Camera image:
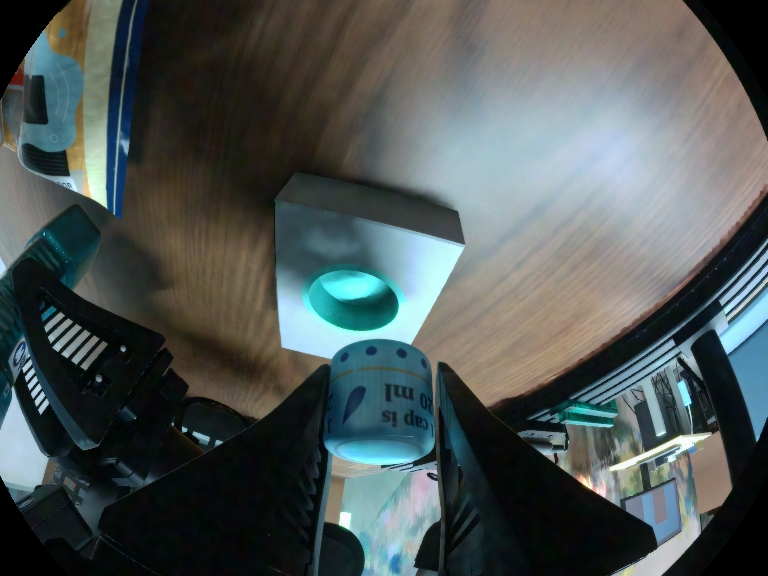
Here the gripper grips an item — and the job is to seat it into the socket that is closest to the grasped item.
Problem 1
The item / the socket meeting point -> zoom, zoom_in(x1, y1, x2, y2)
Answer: zoom_in(220, 230, 540, 550)
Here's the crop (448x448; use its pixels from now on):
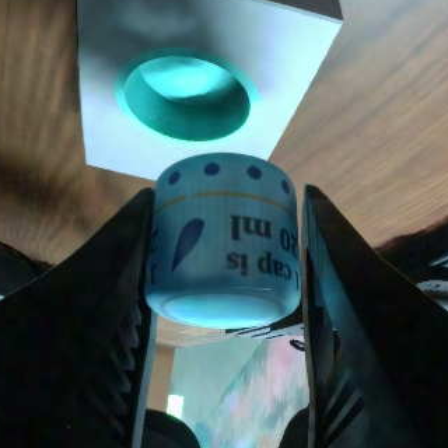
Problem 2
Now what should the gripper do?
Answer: Swing the item's back end 4° to the left and 6° further from the camera, pivoting on its leading end. Shift the item 14 mm to the left and 3 mm further from the camera. Then push it straight in.
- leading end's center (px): (224,193)
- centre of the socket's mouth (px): (186,103)
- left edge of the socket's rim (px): (124,93)
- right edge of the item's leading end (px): (292,198)
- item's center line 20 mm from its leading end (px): (223,268)
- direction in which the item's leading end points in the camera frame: [0.01, -0.65, 0.76]
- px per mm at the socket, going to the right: 3.4
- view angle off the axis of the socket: 50°
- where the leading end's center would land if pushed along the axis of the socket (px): (234,103)
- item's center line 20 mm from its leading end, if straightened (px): (216,271)
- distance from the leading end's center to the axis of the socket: 14 mm
